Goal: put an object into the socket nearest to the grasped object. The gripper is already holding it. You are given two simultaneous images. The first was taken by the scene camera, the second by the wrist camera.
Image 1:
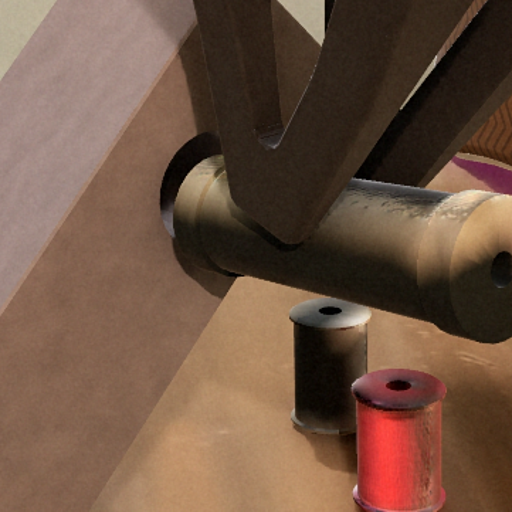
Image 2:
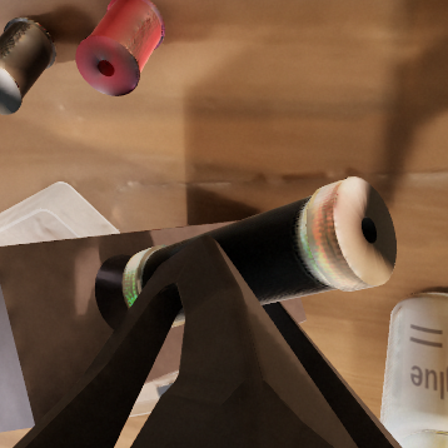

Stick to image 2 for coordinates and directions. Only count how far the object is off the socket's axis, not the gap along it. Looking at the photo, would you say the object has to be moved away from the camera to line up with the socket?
No
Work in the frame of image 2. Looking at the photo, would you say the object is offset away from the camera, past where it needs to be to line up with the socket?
Yes
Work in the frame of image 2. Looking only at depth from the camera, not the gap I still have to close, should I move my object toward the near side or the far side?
Toward the near side.
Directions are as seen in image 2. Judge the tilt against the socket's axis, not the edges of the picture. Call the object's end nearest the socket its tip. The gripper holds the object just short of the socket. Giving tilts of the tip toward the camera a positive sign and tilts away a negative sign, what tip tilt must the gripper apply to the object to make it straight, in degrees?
+5°
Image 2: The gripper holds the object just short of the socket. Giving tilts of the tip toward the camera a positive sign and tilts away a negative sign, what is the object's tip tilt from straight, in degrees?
-5°
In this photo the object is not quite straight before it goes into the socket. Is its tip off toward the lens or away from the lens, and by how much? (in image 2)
Away from the lens, 5°
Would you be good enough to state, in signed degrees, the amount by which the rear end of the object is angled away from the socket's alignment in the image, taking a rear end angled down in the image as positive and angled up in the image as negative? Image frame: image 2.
+2°
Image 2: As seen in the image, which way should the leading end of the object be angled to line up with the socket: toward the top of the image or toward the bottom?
bottom
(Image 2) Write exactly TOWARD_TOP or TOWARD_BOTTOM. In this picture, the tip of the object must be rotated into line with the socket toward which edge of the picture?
TOWARD_BOTTOM
